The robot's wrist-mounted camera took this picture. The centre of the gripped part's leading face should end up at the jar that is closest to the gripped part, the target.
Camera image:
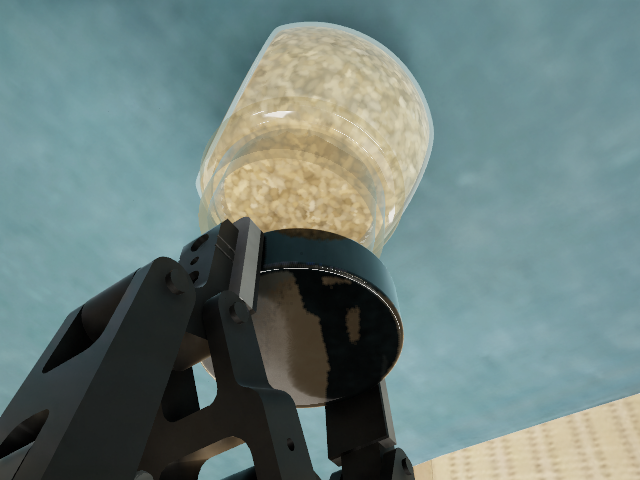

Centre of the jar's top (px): (290, 233)
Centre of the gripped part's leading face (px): (300, 305)
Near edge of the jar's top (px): (308, 151)
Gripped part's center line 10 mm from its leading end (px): (299, 326)
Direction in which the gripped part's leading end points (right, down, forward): [-0.01, -0.60, 0.80]
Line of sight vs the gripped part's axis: 44°
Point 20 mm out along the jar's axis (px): (278, 274)
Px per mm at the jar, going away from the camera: 2.4
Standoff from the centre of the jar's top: 7.5 mm
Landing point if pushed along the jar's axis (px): (303, 290)
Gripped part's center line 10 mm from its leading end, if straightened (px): (295, 326)
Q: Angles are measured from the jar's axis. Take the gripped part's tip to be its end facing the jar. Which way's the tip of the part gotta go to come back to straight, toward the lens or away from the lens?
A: Toward
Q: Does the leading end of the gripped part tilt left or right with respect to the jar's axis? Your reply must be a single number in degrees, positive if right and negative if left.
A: -7
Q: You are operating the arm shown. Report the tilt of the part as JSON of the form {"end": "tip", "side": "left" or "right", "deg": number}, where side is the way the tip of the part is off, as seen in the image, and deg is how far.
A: {"end": "tip", "side": "left", "deg": 7}
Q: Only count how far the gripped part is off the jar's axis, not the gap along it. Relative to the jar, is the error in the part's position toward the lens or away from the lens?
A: Away from the lens
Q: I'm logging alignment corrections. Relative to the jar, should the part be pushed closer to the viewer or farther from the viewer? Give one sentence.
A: It should be pushed closer to the viewer.
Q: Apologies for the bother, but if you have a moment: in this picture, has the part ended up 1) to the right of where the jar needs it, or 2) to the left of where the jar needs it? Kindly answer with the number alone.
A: 1
